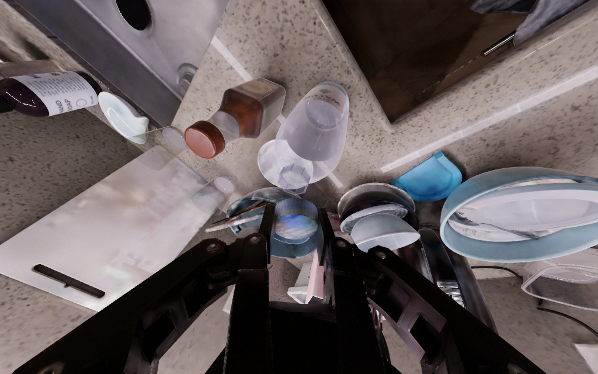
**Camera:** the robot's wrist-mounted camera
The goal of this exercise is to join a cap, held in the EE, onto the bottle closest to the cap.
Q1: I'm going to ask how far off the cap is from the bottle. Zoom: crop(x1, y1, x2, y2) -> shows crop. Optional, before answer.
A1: crop(230, 130, 340, 240)
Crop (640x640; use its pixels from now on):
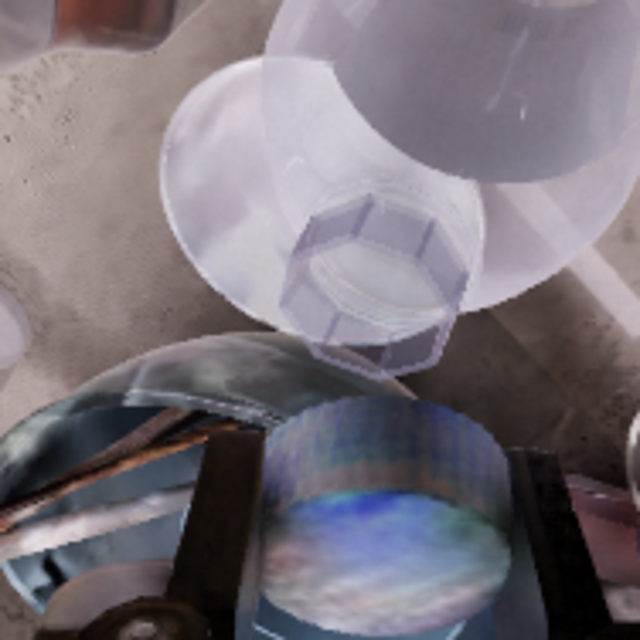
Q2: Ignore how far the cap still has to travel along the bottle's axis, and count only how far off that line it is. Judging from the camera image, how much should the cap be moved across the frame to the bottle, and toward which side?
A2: 10.8 mm toward the left
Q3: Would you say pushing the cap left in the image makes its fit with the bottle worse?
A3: No
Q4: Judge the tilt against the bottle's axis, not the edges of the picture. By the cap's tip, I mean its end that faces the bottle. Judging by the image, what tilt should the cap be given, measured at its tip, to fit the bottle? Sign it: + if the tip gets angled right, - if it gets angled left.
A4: 14°
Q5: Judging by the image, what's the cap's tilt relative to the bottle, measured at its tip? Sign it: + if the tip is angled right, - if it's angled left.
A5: -14°
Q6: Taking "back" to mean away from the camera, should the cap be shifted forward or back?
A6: forward
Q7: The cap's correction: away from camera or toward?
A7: Toward the camera.
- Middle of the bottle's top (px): (365, 311)
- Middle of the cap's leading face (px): (382, 478)
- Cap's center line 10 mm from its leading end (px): (380, 542)
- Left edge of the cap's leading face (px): (256, 455)
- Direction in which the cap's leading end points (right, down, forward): [0.01, -0.69, 0.72]
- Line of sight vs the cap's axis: 52°
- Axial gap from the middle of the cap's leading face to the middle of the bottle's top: 27.2 mm
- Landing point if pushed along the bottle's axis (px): (428, 345)
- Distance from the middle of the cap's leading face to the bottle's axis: 10.9 mm
